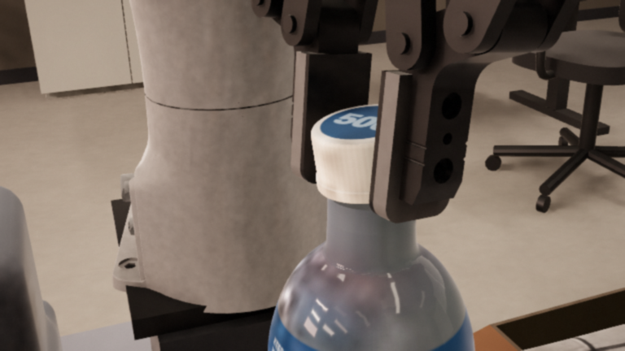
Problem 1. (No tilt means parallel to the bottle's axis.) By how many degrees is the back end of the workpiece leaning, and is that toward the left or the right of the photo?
7°, toward the left.
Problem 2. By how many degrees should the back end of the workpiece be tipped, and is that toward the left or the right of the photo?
7°, toward the right.
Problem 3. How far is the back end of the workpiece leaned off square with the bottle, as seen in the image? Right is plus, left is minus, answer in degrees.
-7°
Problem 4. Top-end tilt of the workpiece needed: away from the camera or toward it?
The top end needs tilting 2° away from the camera.
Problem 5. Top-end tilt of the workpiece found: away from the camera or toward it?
The top end is tilted 2° toward the camera.
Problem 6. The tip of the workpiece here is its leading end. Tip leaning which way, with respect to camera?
Away from the camera.
